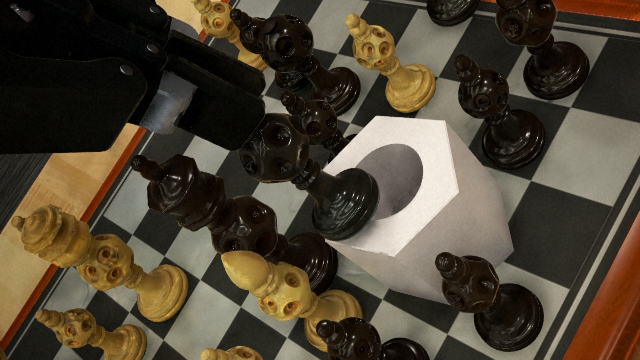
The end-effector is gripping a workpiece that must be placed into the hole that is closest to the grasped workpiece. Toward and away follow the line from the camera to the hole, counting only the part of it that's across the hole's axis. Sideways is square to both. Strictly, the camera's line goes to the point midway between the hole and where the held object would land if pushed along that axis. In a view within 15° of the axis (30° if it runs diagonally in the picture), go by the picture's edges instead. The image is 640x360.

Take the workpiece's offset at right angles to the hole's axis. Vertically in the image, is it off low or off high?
Low
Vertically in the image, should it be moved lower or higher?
Higher
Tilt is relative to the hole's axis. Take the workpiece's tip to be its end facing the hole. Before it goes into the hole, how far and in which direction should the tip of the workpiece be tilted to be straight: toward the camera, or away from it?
12° away from the camera
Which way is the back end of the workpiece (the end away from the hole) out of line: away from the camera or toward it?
Away from the camera
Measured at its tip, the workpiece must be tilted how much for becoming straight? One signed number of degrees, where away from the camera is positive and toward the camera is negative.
+12°
